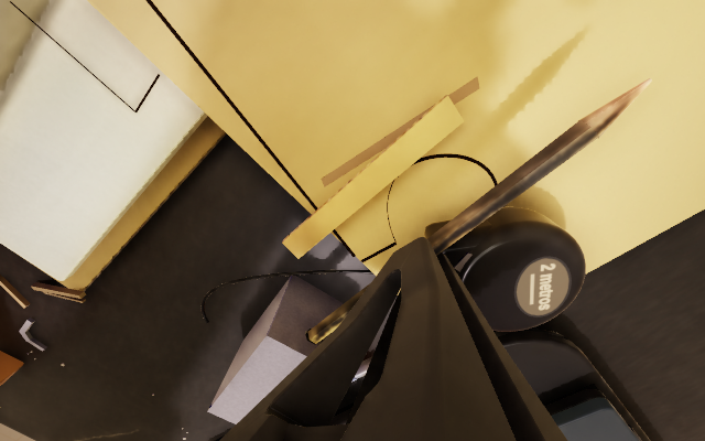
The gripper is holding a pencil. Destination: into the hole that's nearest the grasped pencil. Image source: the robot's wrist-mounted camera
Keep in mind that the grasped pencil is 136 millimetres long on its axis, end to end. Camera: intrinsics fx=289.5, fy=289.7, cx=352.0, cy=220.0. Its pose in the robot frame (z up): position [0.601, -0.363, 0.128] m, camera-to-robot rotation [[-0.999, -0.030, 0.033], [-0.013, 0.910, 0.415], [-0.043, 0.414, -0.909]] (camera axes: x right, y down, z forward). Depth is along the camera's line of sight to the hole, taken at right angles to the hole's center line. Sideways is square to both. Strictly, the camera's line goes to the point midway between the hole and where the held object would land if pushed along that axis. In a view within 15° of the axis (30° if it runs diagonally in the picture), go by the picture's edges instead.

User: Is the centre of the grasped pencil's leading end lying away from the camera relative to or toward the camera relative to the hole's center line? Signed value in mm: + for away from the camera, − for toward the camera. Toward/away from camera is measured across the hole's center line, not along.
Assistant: -1.0
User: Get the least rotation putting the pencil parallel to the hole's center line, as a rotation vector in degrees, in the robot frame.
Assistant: [5, -4, 6]
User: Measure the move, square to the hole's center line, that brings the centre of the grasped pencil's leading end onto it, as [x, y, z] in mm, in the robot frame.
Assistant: [0.0, 0.0, -1.0]
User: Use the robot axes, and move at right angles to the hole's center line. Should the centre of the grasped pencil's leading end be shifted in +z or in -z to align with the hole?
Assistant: -z
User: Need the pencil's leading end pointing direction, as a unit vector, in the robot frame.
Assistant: [0.65, 0.75, -0.11]
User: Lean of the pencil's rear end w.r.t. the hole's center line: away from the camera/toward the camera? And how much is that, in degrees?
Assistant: Toward, 3.5°
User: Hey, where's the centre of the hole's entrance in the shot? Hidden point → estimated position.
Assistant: (312, 336)
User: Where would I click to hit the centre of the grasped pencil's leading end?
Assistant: (314, 336)
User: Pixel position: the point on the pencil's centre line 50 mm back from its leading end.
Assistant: (395, 274)
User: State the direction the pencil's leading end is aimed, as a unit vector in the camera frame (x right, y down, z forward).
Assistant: [-0.65, 0.62, 0.44]
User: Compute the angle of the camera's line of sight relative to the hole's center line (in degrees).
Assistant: 47.4°
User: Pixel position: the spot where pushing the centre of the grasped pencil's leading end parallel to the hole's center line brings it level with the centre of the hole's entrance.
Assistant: (312, 338)
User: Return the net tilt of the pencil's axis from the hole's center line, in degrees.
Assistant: 9.1°
